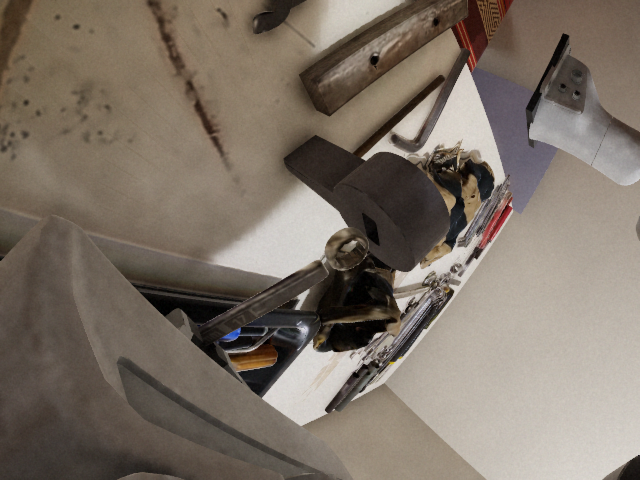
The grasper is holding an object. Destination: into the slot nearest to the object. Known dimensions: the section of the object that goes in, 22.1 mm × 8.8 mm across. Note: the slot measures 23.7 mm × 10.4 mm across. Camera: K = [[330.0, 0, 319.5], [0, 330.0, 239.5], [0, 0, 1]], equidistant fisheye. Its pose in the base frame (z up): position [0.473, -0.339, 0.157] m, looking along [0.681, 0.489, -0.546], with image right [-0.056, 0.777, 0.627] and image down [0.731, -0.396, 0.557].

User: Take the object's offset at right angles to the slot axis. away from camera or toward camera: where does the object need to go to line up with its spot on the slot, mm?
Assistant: away from camera, 5.5 mm

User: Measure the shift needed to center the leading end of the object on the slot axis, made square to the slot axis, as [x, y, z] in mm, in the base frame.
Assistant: [4.1, 1.7, -3.3]

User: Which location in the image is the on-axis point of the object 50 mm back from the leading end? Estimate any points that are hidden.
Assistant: (278, 290)

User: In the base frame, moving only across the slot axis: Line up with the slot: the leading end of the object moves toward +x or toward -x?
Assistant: +x

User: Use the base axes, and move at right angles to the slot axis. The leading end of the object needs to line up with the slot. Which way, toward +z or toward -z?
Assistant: -z

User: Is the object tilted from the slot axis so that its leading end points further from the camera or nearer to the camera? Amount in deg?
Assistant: nearer, 8°

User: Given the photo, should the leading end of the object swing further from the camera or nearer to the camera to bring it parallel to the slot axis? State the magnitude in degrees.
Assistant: further, 8°

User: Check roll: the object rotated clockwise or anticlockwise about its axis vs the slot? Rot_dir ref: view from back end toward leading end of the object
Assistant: anticlockwise

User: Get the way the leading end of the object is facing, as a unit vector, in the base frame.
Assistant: [-0.40, 0.89, 0.22]

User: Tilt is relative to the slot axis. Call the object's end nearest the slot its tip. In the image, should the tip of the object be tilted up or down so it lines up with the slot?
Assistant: up

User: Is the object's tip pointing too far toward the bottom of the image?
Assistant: Yes

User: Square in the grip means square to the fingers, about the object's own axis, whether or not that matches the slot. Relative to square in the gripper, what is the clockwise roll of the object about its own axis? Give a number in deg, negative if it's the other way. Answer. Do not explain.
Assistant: 10

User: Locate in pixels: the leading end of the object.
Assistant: (365, 237)

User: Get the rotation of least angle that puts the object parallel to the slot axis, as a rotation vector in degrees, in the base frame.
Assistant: [-12, -5, -2]

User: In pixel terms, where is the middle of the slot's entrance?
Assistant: (371, 230)

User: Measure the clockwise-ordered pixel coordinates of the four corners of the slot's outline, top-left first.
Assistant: (361, 211), (376, 222), (380, 247), (366, 236)

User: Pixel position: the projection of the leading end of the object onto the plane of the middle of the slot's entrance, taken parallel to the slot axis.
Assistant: (374, 228)

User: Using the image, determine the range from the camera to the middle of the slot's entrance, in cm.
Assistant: 17.1 cm
